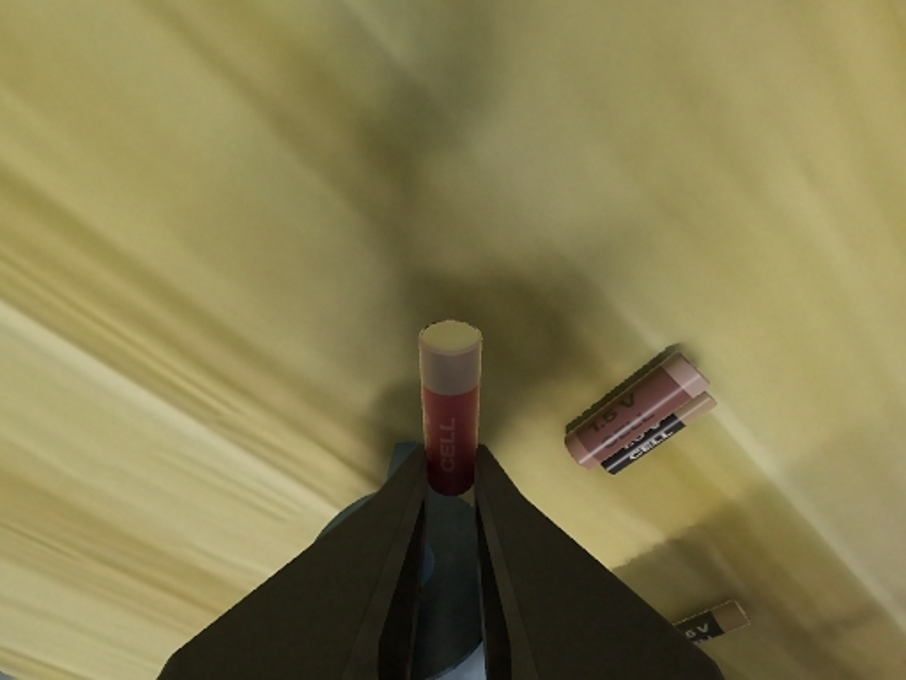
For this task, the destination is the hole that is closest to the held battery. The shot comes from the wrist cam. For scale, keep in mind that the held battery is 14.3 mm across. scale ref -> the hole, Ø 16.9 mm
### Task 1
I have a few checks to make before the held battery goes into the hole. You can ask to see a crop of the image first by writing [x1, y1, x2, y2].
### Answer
[300, 330, 650, 680]
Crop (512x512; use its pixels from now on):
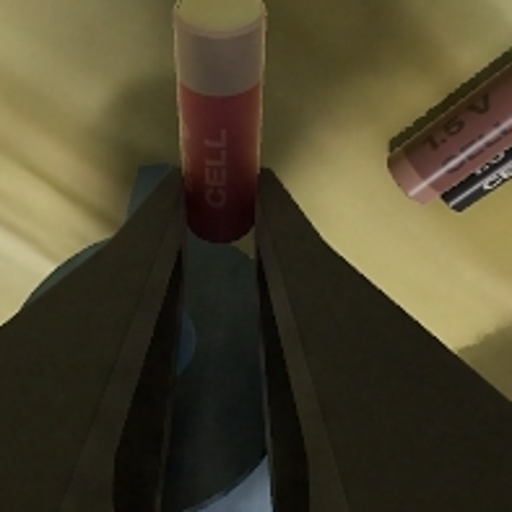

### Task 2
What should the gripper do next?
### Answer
Tilt the held battery's back end 6° further from the camera, pivoting on its leading end. Shift the held battery 15 mm to the left and 16 mm nearer to the camera. Then push it straight in.

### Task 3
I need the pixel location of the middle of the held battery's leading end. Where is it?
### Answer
(220, 217)

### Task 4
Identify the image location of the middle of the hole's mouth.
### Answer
(150, 340)

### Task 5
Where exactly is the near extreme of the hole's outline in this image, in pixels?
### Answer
(149, 387)

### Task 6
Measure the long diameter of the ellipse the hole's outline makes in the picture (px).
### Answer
95 px

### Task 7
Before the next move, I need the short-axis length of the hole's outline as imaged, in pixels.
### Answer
83 px

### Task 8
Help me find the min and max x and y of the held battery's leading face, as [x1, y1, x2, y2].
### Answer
[186, 190, 255, 248]

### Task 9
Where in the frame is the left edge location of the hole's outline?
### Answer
(104, 345)

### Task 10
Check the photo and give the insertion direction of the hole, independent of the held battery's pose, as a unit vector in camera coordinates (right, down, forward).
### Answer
[0.00, 0.89, 0.45]

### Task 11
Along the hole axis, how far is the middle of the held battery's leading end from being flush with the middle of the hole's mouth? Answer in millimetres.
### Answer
13 mm

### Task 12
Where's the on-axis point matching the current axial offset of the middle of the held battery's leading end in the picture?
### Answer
(145, 292)

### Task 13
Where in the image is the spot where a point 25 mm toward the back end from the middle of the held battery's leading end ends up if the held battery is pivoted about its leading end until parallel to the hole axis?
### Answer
(220, 118)

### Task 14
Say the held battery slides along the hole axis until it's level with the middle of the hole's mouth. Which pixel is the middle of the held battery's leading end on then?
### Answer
(221, 264)
